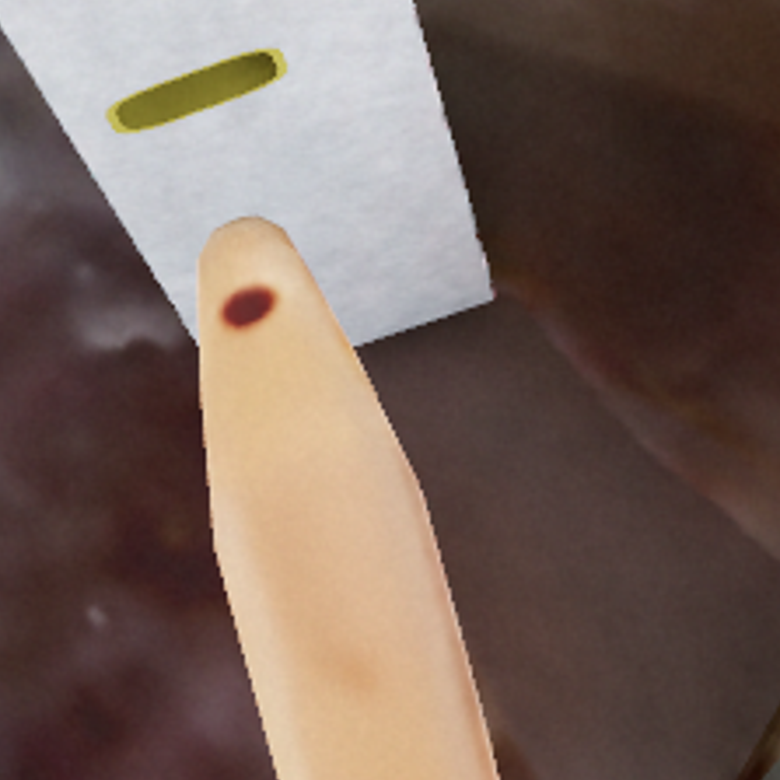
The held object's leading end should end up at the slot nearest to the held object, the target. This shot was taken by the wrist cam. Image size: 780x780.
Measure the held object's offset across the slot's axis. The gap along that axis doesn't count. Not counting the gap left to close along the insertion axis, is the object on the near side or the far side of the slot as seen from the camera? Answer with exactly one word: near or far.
far
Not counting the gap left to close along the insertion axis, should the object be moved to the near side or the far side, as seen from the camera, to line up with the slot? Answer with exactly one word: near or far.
near
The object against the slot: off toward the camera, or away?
away
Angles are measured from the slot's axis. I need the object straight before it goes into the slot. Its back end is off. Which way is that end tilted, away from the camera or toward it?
Toward the camera.
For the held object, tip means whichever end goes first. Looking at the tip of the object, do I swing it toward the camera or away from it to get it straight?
Toward
